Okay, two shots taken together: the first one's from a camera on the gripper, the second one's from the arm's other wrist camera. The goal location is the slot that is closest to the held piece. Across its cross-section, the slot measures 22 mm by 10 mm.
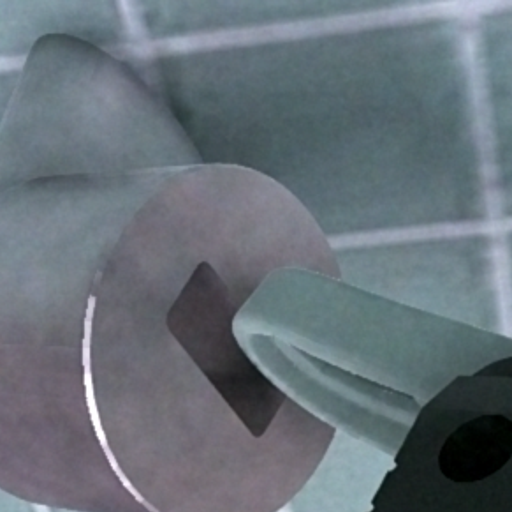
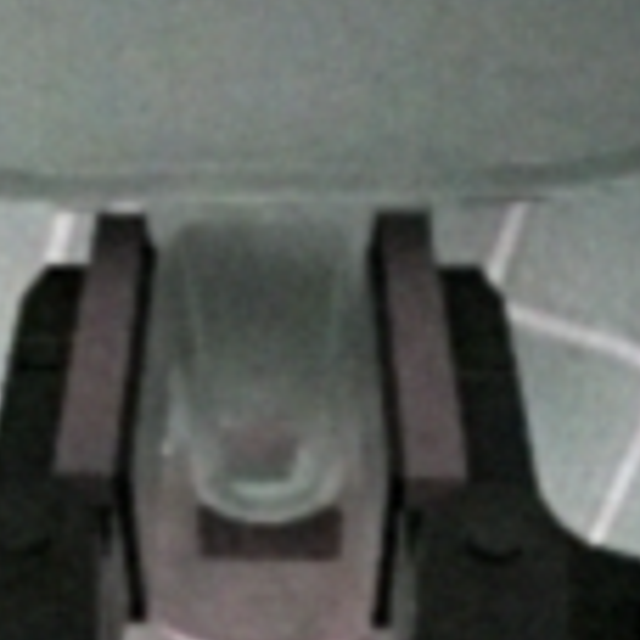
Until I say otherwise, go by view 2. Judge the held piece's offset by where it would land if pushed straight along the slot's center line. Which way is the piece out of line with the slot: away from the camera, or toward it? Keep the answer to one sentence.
It is out of line away from the camera.

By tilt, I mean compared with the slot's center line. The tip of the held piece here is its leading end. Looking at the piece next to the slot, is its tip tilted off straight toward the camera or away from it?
Its tip is tilted off away from the camera.
